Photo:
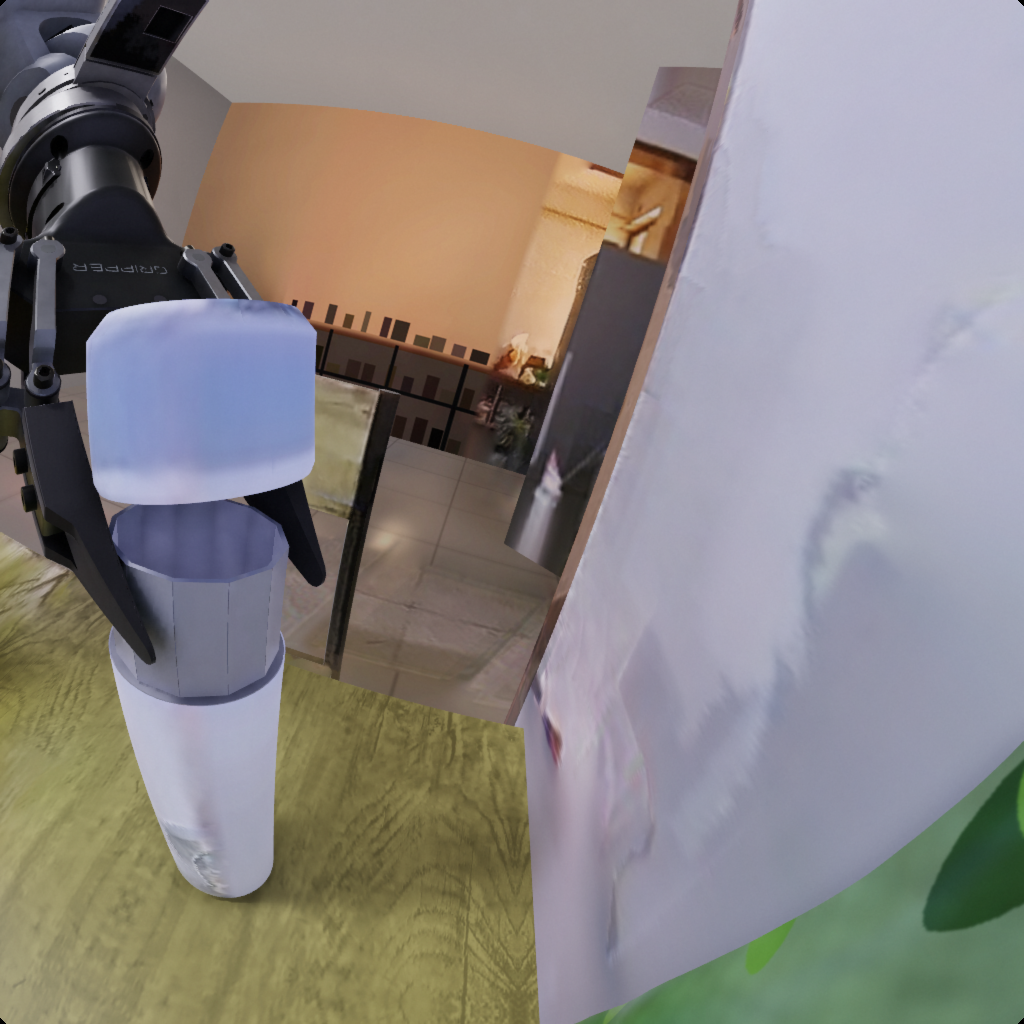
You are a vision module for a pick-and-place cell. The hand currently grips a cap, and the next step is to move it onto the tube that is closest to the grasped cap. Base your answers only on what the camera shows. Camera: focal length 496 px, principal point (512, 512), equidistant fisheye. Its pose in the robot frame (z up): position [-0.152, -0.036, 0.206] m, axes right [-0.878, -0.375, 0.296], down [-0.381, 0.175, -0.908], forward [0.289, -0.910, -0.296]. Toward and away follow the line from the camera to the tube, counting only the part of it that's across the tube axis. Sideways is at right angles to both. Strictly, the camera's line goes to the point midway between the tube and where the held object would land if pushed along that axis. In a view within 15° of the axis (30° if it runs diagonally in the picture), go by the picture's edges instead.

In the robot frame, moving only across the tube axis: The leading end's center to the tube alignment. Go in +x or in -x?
+x
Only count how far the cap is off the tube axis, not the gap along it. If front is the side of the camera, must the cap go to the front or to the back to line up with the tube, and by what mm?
To the back, 2.2 mm.
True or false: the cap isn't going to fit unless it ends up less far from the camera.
False
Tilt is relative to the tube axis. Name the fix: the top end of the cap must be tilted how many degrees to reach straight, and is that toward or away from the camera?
9 degrees toward the camera
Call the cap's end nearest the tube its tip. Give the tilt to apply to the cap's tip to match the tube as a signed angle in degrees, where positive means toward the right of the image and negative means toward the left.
-10°
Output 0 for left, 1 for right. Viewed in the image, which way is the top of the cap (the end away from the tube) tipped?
0
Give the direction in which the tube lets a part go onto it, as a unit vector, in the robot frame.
[0.00, 0.00, -1.00]
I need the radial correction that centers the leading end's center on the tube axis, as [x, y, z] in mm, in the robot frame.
[2.1, -0.7, 0.0]
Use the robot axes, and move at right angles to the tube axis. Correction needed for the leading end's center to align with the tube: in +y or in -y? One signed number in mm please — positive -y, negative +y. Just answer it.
0.7
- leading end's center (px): (204, 473)
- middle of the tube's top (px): (197, 531)
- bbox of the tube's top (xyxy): [106, 494, 288, 583]
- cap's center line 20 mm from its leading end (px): (200, 382)
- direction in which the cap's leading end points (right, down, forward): [-0.07, 0.96, 0.28]
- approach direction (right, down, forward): [-0.30, 0.91, 0.30]
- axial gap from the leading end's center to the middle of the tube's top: 15.3 mm
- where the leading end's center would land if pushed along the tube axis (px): (199, 536)
